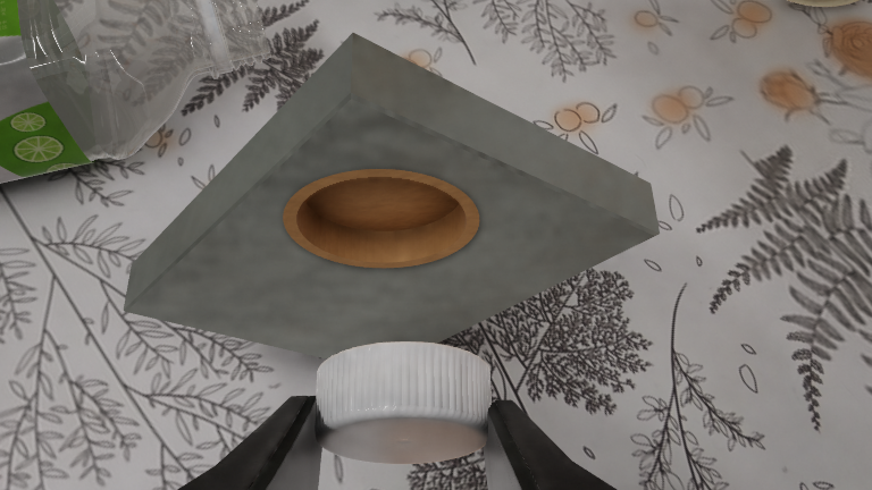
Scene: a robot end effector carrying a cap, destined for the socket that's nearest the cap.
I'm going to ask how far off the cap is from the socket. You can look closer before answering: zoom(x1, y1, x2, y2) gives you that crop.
zoom(150, 20, 620, 490)
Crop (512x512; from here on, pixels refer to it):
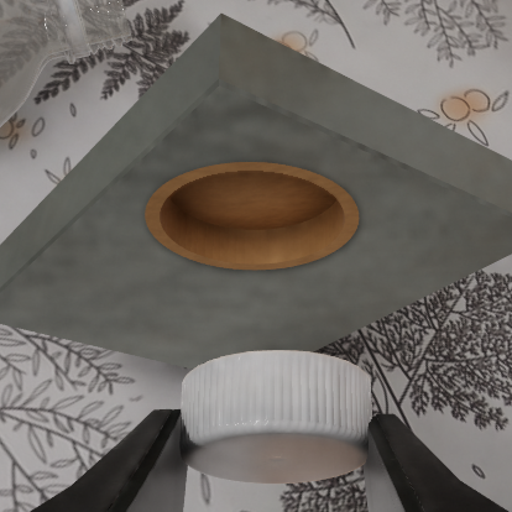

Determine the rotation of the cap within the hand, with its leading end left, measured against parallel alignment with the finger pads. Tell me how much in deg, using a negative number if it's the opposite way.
0

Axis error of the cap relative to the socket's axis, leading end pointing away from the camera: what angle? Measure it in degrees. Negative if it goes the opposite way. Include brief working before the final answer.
Leading end at (276, 386)
10 mm back along its center line: (276, 442)
If it were straight, that would be at (276, 443)
The difference has a component of 0.4 px closer to the camera
At about 1.66 px/mm, that's 0.4 / 1.66 = 0.2 mm
Its tail end leans asin(0.2 / 10) = 1° that way, so its leading end points farther from the camera
Final answer: 1

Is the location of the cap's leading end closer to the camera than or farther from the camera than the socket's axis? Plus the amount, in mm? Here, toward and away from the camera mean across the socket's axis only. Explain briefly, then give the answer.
Leading end at (276, 386), socket at (252, 221)
Gap along the axis ≈ 28.4 mm
Pushed straight in, it lands at (276, 243)
Its miss has a component of 21.9 px farther from the camera
Scale that way ≈ 2.64 px/mm
Offset = 21.9 / 2.64 = 8.3 mm
Final answer: farther, 8.3 mm
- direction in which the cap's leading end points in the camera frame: [-0.02, -0.87, 0.50]
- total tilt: 1°
